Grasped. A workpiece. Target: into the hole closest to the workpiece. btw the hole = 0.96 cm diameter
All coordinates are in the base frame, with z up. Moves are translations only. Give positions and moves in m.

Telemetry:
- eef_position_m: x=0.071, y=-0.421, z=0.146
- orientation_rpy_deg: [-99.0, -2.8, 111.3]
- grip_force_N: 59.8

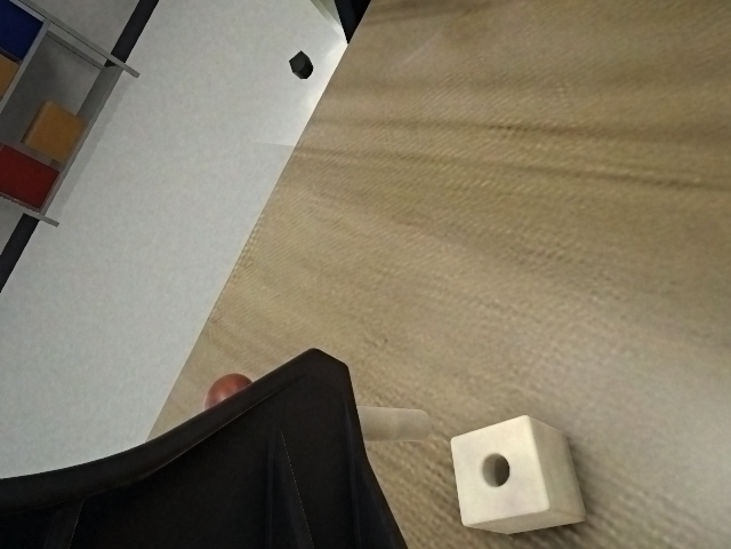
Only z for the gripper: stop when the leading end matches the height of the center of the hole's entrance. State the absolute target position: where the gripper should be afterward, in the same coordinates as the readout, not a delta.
x=0.071, y=-0.421, z=0.113
